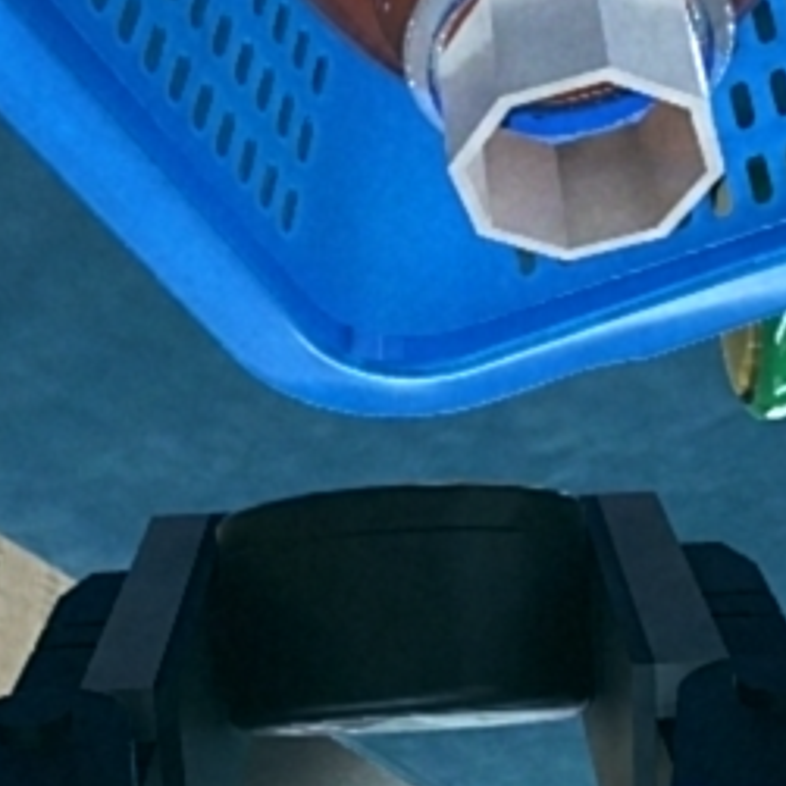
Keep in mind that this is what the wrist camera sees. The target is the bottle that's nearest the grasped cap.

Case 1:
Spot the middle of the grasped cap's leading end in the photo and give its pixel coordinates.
[400, 515]

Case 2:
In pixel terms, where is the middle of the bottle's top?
[587, 170]

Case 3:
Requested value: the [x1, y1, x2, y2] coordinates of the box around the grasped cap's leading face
[216, 480, 583, 545]

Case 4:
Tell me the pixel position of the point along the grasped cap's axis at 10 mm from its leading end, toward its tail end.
[407, 636]

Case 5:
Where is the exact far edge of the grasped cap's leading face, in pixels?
[415, 542]

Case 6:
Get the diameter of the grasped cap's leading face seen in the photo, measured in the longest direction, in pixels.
368

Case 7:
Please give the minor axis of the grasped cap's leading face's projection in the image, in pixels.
61

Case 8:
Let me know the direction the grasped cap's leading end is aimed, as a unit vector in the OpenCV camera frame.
[-0.05, -0.97, 0.24]

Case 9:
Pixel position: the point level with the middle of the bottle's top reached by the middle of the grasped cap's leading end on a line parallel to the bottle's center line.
[384, 228]

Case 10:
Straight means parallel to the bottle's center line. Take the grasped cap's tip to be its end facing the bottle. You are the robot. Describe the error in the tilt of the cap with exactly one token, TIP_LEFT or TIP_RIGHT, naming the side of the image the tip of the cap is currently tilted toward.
TIP_RIGHT

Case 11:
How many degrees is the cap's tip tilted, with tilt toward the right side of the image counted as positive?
2°

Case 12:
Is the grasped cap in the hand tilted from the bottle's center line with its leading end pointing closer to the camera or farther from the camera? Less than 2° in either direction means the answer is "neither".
Closer

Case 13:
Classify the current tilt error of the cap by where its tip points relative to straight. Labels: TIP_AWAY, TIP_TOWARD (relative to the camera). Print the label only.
TIP_TOWARD

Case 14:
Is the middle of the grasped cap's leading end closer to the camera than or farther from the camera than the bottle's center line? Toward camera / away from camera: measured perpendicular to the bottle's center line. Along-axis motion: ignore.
Farther

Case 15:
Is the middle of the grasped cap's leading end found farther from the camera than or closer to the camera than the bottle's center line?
Farther

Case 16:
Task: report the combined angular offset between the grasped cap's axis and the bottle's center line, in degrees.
22
